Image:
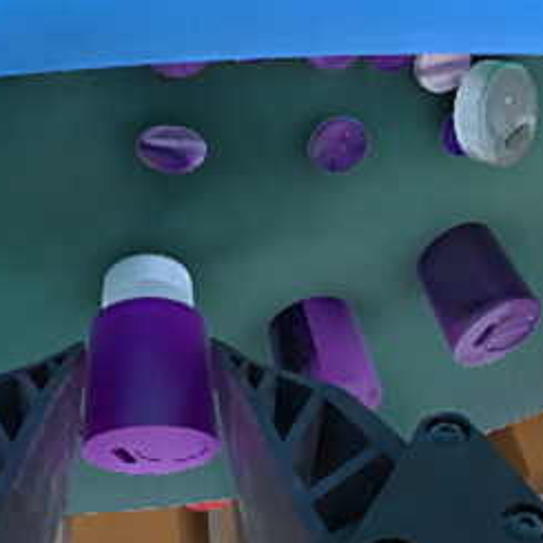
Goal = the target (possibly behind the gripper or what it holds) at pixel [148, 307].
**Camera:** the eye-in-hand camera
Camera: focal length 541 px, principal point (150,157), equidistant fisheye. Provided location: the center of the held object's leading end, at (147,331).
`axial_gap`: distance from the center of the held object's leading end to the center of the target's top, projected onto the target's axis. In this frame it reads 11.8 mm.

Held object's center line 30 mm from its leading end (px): (151,452)
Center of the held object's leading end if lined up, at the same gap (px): (149,345)
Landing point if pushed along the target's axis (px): (146,294)
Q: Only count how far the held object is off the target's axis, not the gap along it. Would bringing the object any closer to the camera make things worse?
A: Yes
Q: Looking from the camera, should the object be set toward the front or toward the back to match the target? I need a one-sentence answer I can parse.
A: It should be set toward the back.
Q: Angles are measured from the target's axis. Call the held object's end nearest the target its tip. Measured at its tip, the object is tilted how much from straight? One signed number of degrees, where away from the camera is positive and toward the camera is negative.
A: -3.9°
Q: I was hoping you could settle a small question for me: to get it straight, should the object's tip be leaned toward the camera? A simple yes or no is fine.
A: No
